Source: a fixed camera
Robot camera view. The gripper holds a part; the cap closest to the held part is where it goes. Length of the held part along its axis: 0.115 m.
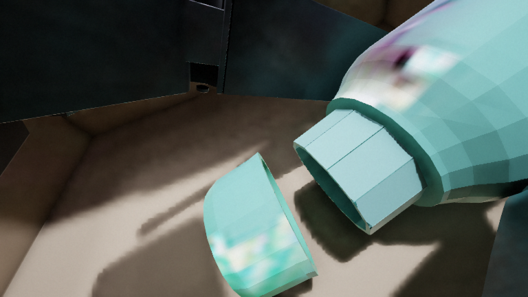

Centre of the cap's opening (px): (285, 206)
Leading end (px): (326, 184)
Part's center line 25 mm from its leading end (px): (389, 137)
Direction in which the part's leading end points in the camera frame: [-0.80, 0.60, 0.01]
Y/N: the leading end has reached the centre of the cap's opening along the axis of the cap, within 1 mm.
No
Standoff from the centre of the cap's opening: 15 mm
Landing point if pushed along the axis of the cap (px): (284, 205)
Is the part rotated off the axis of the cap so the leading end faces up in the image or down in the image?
Down
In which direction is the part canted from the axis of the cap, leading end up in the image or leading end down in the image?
Down
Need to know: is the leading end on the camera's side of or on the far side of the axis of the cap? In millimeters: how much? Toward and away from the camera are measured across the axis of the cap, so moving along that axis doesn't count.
Hard to tell from this view: probably between 20 mm to the camera's side and 8 mm to the far side. A closer look or another angle would help.
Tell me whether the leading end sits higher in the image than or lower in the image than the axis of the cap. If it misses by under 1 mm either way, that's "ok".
ok
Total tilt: 9.7 degrees
